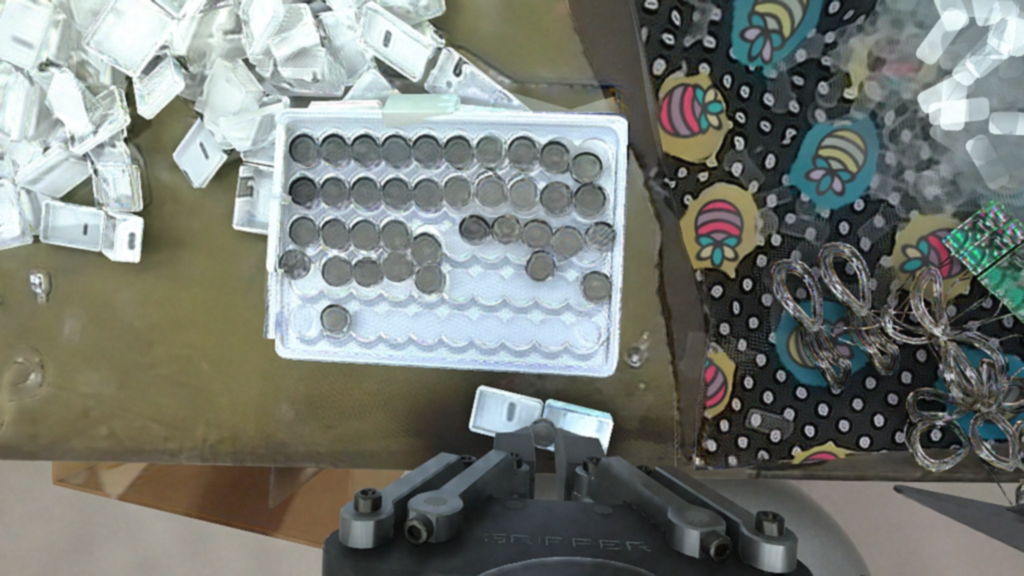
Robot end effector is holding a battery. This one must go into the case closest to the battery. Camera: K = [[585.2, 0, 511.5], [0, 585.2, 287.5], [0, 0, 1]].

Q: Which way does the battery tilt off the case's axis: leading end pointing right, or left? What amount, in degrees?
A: Left, 5°
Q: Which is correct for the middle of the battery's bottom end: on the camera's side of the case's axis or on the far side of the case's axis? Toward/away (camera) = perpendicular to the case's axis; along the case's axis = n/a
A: Camera's side
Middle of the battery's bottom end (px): [542, 431]
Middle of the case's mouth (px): [574, 433]
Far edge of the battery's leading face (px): [541, 445]
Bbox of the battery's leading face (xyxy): [527, 416, 557, 445]
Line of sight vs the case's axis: 18°
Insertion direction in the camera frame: [0.10, -0.07, 0.99]
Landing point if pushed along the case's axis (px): [542, 428]
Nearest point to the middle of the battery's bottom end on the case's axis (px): [574, 436]
